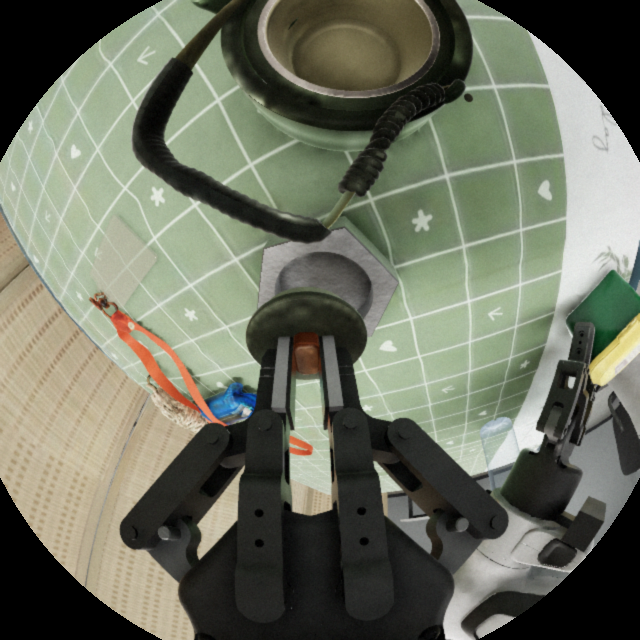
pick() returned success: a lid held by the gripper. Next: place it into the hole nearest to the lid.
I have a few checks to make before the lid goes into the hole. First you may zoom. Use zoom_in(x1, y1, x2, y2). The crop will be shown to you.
zoom_in(230, 160, 430, 360)
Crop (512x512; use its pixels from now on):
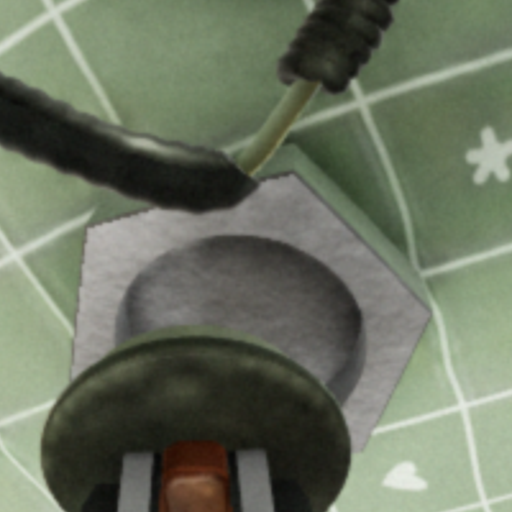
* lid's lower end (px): (195, 423)
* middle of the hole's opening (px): (239, 350)
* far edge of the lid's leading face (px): (185, 501)
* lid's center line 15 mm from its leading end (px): (196, 478)
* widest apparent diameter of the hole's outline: 254 px
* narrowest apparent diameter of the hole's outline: 206 px
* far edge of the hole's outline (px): (223, 441)
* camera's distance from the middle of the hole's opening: 14.9 cm
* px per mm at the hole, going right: 4.2
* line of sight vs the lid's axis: 43°
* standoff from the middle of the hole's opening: 27.0 mm
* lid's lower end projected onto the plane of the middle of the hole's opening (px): (209, 346)

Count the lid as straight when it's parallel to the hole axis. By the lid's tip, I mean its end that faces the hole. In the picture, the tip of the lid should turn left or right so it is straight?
right

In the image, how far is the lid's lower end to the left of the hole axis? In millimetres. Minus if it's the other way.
7.0

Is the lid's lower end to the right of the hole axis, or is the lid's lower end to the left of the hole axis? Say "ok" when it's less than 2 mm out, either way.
left
